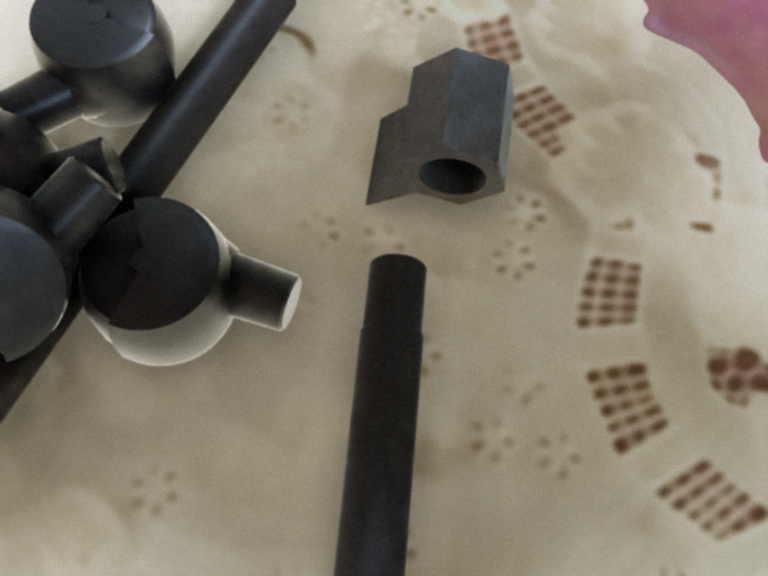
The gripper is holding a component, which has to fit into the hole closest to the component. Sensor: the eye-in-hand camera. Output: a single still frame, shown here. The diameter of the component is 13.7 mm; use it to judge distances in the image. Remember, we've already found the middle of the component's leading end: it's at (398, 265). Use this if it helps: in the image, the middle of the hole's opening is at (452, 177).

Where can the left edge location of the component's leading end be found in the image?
(369, 262)
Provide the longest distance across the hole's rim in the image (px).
68 px
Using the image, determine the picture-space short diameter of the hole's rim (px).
35 px
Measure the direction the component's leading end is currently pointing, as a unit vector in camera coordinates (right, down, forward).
[0.09, -0.92, 0.39]
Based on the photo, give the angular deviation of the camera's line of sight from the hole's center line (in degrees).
60°
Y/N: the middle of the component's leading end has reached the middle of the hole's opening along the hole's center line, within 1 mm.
No
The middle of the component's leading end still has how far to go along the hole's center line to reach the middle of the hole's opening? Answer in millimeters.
24.2 mm
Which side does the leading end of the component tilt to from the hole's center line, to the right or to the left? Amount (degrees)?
Left, 3°
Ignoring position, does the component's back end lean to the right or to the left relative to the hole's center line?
Right
